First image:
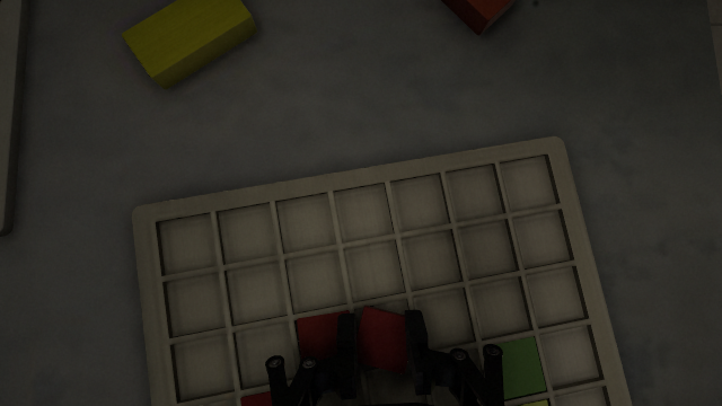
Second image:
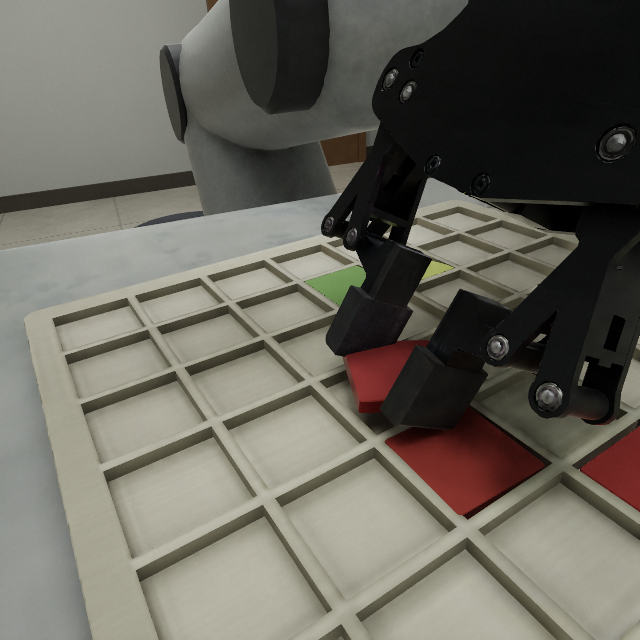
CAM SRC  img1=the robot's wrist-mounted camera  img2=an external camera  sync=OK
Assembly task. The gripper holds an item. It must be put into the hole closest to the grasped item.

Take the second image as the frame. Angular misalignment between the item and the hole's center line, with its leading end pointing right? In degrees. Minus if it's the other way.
-6

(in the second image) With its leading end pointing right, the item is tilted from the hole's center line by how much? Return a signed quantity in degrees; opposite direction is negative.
-6

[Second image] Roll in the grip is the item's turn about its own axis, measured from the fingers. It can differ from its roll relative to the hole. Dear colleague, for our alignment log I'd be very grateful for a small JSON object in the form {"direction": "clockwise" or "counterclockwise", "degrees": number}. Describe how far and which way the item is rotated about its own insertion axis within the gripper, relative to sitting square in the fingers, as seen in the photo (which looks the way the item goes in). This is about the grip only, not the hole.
{"direction": "clockwise", "degrees": 17}

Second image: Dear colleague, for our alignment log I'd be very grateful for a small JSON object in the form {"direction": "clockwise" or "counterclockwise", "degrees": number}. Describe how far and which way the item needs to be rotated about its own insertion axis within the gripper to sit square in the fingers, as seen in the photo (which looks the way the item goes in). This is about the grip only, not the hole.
{"direction": "counterclockwise", "degrees": 17}

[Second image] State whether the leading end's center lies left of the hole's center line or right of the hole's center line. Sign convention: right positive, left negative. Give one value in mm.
+3

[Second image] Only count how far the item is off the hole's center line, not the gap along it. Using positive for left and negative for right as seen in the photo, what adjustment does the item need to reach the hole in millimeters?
+3 mm

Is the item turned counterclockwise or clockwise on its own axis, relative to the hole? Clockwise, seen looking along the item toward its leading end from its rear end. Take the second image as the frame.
clockwise

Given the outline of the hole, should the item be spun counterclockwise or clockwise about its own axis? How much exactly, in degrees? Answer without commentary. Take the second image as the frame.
25 degrees counterclockwise
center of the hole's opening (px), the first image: [385, 331]
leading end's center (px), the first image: [383, 337]
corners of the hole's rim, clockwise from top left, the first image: [353, 308], [407, 298], [418, 354], [363, 365]
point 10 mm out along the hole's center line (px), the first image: [388, 336]
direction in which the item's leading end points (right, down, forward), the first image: [0.00, 0.04, 1.00]
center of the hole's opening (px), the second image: [385, 388]
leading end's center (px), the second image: [395, 378]
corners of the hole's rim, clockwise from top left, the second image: [318, 381], [392, 350], [456, 395], [377, 435]
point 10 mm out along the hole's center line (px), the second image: [386, 357]
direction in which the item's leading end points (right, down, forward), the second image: [-0.05, 0.86, 0.51]
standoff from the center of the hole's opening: 3 mm
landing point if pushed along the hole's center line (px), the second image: [395, 388]
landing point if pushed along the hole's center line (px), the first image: [383, 336]

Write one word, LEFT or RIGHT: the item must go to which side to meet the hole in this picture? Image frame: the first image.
RIGHT
